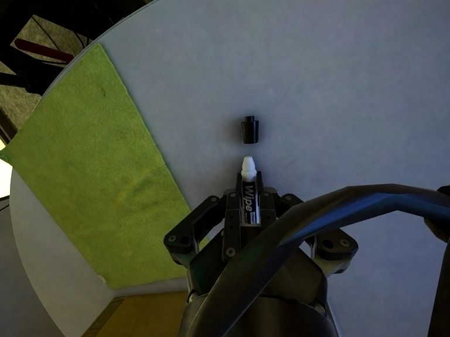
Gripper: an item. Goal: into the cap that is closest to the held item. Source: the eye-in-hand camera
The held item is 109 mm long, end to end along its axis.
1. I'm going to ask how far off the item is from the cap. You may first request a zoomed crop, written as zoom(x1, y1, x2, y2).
zoom(200, 120, 300, 220)
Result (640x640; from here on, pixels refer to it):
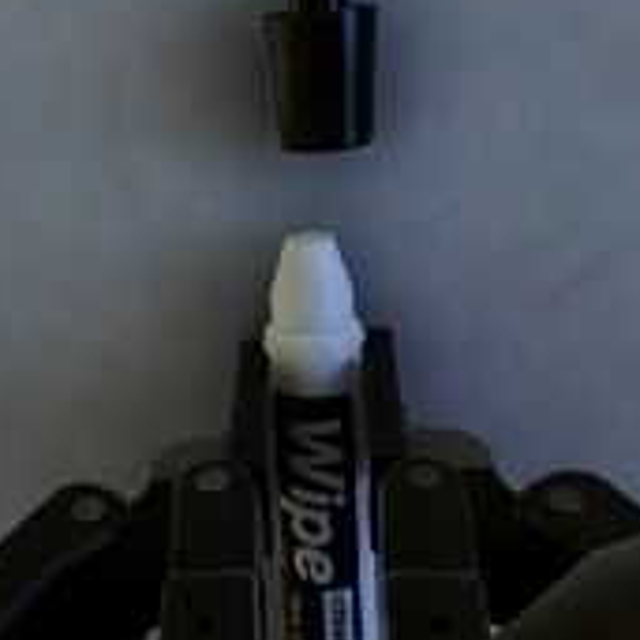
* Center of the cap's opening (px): x=325, y=144
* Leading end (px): x=308, y=237
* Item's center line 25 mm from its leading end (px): x=315, y=370
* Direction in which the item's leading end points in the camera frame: [-0.09, -0.95, -0.29]
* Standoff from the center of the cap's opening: 16 mm
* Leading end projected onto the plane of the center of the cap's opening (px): x=303, y=148
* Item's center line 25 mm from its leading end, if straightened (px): x=316, y=369
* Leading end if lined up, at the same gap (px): x=330, y=232
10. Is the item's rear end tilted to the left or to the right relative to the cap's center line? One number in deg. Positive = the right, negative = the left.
0
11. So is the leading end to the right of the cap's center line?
No
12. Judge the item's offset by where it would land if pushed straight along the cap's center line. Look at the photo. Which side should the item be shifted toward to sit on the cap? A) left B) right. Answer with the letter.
B
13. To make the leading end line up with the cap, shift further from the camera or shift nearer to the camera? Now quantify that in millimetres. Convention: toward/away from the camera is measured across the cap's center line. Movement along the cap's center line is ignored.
Hard to tell from this view: probably between 2 mm nearer and 15 mm further. A closer look or another angle would help.
